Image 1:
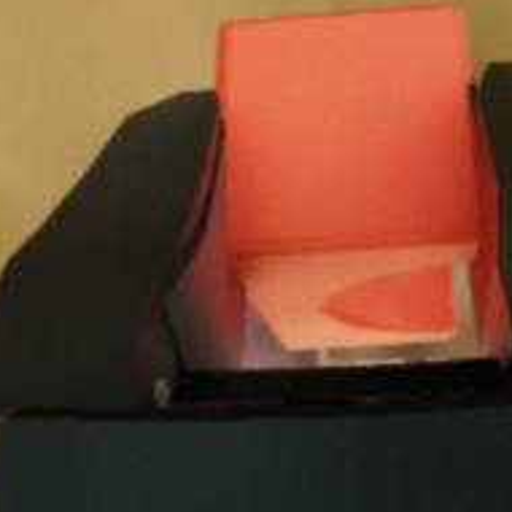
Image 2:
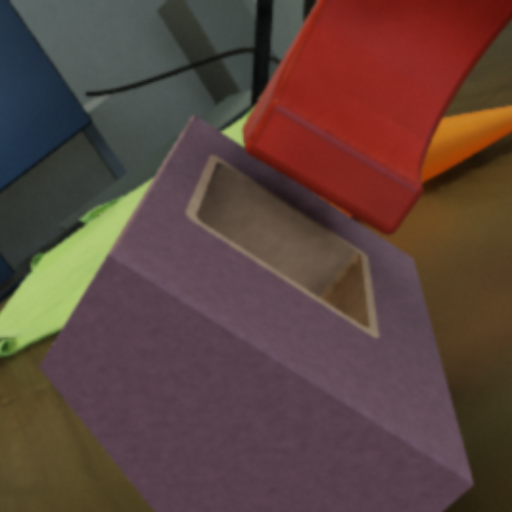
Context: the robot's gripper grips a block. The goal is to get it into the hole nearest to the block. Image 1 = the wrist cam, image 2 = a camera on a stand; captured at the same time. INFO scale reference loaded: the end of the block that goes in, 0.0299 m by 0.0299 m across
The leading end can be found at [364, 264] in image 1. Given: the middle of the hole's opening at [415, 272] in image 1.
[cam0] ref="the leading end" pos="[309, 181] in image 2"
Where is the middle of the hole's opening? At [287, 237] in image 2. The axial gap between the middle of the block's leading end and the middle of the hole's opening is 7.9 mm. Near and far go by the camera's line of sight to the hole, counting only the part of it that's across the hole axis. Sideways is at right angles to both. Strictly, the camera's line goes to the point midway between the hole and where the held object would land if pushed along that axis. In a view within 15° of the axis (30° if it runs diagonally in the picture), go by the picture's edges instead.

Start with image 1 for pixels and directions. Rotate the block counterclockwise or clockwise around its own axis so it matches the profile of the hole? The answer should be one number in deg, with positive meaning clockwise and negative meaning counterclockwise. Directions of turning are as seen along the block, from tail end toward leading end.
1
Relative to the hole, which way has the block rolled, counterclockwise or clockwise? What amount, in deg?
1° counterclockwise
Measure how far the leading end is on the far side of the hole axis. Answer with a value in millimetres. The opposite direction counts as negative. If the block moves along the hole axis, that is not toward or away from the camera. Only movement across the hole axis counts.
-5.3
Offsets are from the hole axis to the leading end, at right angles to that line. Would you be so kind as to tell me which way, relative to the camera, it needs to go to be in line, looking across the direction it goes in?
Away from the camera
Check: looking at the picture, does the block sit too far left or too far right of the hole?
Too far left
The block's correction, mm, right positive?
9.2 mm
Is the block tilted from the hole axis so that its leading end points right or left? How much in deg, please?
7° right
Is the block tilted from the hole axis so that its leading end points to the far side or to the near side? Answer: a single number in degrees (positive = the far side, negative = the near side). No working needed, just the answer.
6
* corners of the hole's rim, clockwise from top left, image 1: [323, 190], [492, 190], [509, 356], [327, 361]
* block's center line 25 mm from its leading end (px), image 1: [355, 218]
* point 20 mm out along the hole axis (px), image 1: [434, 234]
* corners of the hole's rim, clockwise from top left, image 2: [217, 160], [360, 253], [370, 330], [194, 217]
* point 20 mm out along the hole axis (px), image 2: [358, 143]
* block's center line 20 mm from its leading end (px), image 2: [373, 81]
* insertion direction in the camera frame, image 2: [-0.49, 0.70, 0.52]
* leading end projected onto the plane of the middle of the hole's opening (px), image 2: [284, 215]
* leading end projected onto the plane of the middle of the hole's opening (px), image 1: [360, 278]
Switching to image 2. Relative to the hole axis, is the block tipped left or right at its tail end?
left
